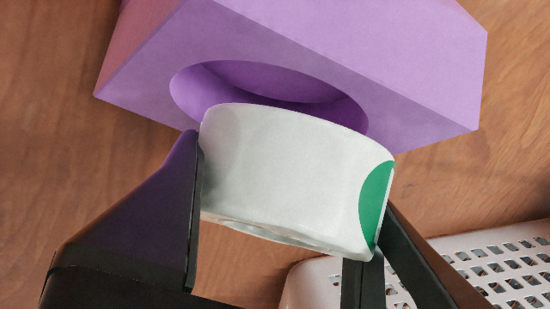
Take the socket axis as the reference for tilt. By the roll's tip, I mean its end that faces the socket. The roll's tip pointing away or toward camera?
toward
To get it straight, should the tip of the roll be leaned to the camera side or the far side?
Lean it 9° to the far side.
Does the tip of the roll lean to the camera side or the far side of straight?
It leans to the camera side, by 9°.
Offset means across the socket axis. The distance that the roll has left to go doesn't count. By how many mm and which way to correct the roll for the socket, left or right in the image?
9.9 mm left
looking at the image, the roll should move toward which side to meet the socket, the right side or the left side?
the left side
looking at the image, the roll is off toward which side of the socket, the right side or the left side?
the right side
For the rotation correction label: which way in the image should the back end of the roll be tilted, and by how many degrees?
Right, 3°
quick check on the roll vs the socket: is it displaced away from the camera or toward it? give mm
away from the camera, 2.7 mm
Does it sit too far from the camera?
Yes.
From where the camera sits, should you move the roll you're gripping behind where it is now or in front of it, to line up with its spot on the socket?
In front
